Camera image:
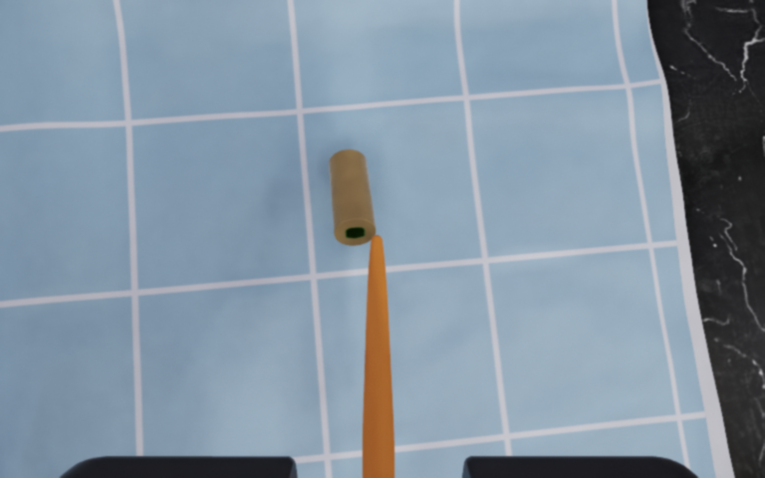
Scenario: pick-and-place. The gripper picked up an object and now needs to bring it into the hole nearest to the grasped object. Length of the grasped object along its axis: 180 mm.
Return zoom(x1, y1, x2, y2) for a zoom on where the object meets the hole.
zoom(310, 180, 450, 320)
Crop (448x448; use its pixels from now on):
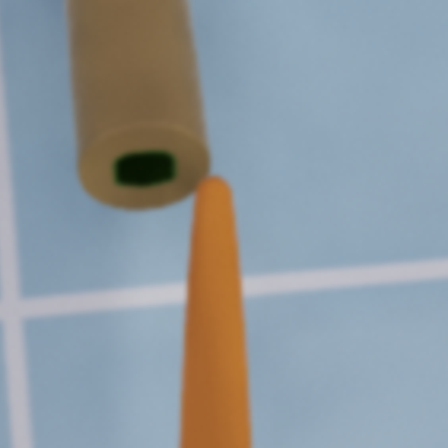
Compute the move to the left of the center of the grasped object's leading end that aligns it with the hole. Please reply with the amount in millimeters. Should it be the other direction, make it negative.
7.9
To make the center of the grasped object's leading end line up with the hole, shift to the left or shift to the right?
Left
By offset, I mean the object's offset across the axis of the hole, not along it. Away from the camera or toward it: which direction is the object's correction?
Away from the camera.
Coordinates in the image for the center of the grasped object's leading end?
[213, 178]
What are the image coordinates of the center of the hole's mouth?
[144, 169]
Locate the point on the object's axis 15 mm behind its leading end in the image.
[214, 290]
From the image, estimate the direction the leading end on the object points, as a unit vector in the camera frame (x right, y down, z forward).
[-0.01, -0.83, 0.56]
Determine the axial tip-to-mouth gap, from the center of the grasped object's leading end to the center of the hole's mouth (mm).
6.6 mm
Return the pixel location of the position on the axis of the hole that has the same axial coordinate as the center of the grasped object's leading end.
[149, 214]
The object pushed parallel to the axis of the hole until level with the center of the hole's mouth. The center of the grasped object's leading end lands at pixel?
[207, 134]
